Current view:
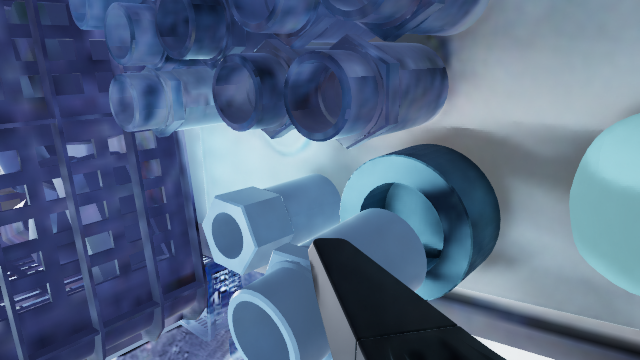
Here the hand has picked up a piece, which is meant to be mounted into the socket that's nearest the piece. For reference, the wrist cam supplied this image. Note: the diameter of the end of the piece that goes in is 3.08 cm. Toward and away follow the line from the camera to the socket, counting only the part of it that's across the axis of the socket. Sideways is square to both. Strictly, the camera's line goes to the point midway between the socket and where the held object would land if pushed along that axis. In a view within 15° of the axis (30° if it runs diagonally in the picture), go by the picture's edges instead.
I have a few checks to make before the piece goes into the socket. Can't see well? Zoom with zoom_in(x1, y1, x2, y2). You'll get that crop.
zoom_in(220, 60, 520, 360)
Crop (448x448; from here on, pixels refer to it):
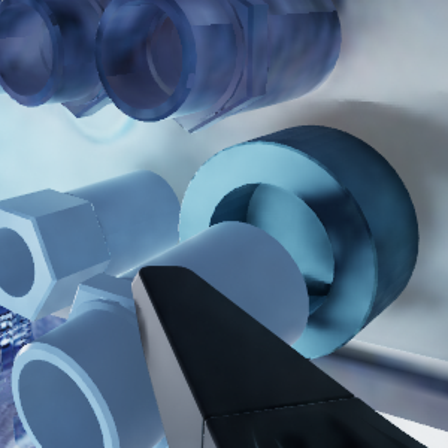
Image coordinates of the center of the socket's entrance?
[266, 253]
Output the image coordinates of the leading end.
[247, 286]
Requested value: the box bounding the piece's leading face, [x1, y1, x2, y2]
[192, 220, 310, 350]
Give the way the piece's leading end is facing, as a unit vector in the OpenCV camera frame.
[0.65, -0.27, 0.70]
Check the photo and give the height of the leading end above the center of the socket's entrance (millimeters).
12 mm
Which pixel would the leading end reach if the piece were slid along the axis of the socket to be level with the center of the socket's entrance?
[275, 269]
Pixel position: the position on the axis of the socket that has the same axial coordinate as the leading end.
[238, 269]
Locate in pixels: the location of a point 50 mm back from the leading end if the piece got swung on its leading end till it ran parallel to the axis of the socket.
[85, 384]
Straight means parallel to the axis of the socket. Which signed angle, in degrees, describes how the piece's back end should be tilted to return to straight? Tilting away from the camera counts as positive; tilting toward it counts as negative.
-3.0°
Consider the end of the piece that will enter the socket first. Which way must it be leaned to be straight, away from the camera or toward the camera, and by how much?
Away from the camera, 3.0°
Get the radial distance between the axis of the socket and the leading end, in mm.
4 mm
